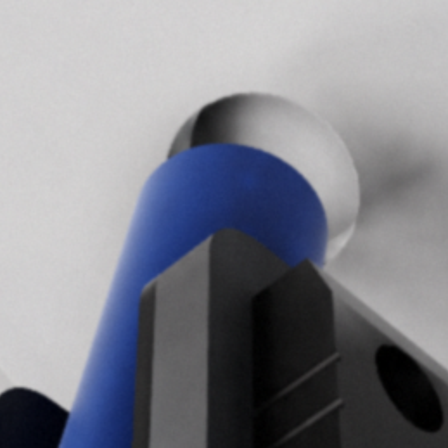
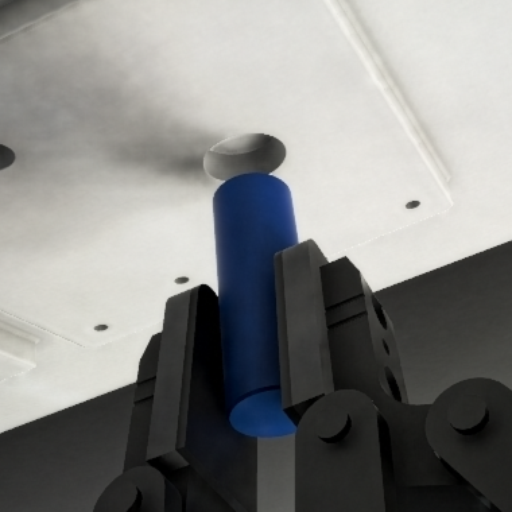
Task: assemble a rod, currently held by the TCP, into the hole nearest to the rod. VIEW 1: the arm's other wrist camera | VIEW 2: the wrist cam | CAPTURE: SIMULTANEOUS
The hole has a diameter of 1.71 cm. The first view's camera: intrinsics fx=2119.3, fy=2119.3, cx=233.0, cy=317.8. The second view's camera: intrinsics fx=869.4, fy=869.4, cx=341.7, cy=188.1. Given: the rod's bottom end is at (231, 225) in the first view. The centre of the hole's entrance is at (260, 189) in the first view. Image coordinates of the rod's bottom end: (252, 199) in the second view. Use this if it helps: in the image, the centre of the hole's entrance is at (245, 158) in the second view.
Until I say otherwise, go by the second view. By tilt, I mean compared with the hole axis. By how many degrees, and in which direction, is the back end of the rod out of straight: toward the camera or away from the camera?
12°, toward the camera
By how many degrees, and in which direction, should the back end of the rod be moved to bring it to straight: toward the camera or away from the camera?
12°, away from the camera
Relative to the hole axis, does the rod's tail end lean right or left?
Left
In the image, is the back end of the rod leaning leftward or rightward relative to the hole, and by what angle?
Leftward, 4°
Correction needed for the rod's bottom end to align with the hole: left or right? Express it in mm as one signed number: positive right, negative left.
0
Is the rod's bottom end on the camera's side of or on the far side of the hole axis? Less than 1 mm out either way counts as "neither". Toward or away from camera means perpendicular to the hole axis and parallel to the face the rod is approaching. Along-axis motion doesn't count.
neither
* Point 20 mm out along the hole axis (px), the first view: (196, 277)
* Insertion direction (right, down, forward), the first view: [0.26, -0.40, 0.88]
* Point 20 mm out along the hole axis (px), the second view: (261, 241)
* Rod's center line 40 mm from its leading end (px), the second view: (270, 366)
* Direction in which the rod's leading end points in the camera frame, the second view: [-0.15, -0.71, 0.69]
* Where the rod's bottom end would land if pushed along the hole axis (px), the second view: (244, 160)
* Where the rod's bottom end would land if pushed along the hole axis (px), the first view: (261, 184)
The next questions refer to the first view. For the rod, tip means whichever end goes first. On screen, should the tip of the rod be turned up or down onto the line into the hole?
down
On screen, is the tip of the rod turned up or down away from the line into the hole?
up
